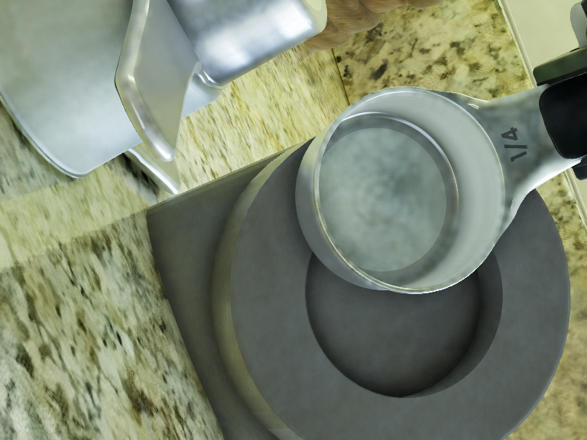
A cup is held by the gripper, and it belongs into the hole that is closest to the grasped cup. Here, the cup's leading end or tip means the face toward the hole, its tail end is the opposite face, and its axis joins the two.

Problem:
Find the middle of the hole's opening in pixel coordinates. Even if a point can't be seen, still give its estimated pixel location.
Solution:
(405, 292)

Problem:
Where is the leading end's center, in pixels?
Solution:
(378, 199)

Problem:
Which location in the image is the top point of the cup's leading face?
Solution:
(356, 112)

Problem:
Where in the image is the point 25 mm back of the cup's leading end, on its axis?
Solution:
(411, 189)

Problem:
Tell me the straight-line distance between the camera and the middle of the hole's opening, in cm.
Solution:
58.9 cm

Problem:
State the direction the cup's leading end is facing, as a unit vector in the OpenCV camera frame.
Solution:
[-0.33, 0.11, 0.94]

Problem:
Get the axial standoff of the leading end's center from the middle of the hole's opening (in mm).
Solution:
4.8 mm

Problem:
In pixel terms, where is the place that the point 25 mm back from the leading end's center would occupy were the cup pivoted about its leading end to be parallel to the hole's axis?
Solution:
(406, 190)

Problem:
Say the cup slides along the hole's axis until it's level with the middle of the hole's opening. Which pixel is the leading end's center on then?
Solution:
(373, 201)

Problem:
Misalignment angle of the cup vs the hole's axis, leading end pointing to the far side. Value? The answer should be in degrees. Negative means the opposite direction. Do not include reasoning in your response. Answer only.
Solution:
-3

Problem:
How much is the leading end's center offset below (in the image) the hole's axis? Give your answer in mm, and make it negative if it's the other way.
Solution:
-28.9

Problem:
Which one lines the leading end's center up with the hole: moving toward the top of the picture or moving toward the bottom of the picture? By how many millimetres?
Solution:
down, 28.9 mm

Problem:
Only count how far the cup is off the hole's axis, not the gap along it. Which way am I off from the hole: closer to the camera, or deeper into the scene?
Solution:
Closer to the camera.
